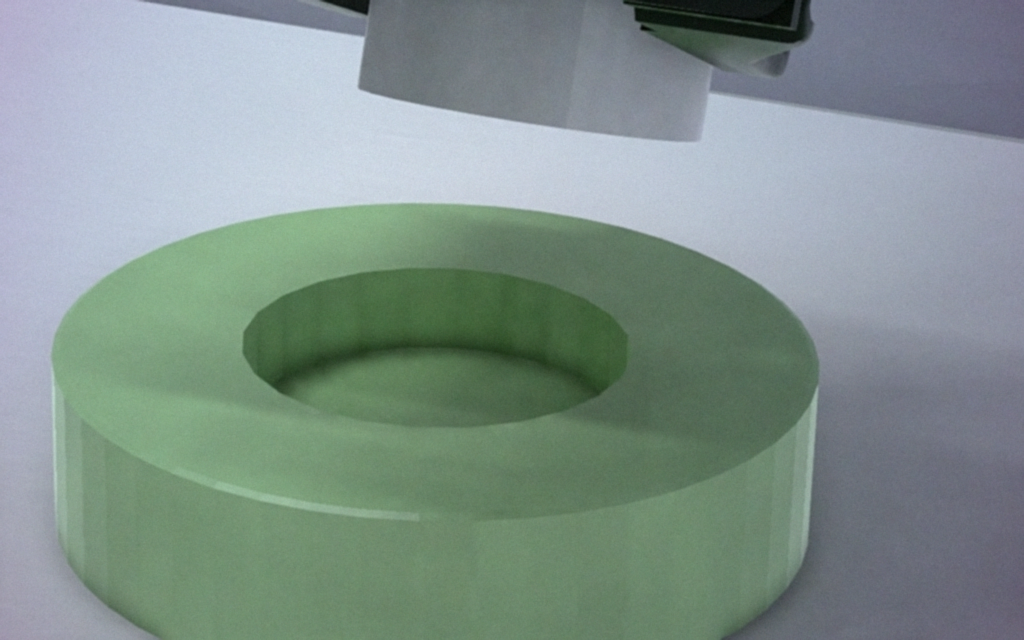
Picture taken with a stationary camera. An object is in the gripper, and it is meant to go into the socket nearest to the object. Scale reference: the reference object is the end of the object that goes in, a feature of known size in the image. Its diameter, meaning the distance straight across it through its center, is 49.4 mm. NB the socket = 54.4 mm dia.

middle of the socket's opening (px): [436, 344]
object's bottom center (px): [528, 113]
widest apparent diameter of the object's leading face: 348 px
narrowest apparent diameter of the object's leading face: 19 px
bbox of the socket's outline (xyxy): [242, 268, 631, 427]
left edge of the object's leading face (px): [356, 86]
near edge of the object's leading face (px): [537, 124]
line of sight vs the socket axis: 66 degrees
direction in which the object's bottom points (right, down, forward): [-0.15, 0.98, 0.11]
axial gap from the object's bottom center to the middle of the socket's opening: 26.6 mm
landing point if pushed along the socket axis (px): [523, 284]
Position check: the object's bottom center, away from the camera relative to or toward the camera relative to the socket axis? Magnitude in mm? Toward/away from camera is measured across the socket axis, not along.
away, 22.1 mm
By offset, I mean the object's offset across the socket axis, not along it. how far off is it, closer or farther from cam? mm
farther, 22.1 mm
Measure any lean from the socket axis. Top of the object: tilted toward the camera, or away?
Away
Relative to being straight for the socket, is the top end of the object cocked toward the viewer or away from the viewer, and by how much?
Away from the viewer, 17°
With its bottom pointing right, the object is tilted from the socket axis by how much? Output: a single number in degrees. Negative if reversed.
-7
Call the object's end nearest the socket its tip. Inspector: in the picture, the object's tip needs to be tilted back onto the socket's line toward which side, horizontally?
Right
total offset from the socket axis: 25.2 mm
